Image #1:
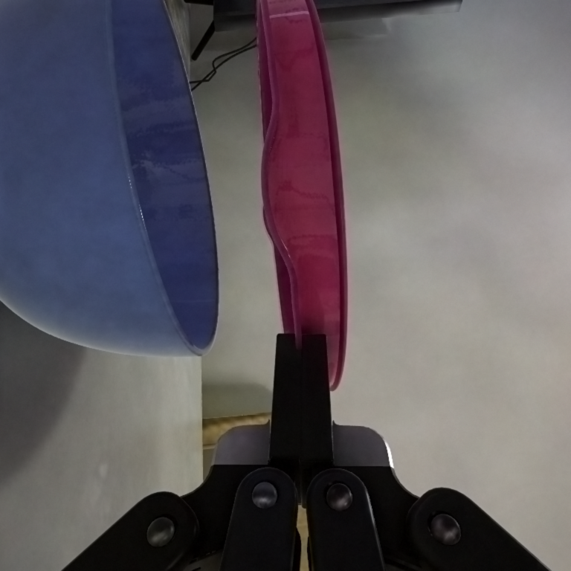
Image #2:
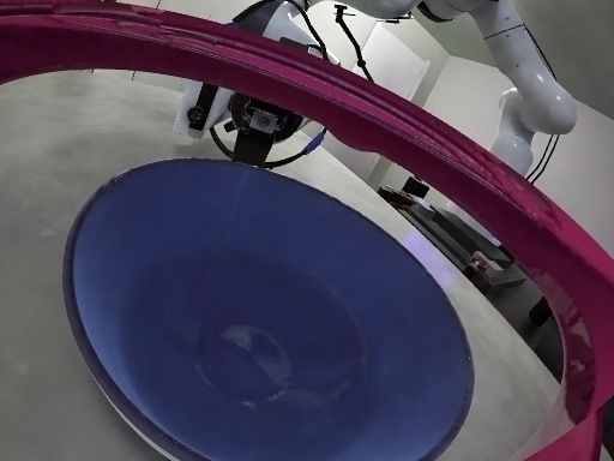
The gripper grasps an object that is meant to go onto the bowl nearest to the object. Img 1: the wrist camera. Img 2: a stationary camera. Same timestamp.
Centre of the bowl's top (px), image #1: (186, 174)

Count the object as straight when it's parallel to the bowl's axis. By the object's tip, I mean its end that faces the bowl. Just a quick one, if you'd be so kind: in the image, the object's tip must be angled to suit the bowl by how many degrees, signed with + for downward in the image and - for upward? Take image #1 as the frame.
+2°

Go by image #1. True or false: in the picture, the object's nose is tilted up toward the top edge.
True
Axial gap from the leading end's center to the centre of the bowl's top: 28.8 mm
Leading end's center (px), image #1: (261, 211)
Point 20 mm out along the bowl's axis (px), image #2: (334, 204)
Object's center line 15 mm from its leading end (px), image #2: (304, 105)
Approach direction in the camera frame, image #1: [-0.99, 0.13, -0.03]
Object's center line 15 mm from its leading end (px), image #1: (294, 208)

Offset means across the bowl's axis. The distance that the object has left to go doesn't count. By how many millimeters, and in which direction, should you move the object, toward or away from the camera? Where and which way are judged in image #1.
8.5 mm toward the camera

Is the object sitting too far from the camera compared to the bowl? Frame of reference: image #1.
Yes
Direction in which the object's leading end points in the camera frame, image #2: [-0.40, 0.81, 0.43]
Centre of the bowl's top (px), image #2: (307, 253)
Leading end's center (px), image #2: (283, 153)
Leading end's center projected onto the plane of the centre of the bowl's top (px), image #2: (249, 234)
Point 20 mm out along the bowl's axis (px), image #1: (234, 168)
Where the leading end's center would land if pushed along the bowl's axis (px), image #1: (197, 219)
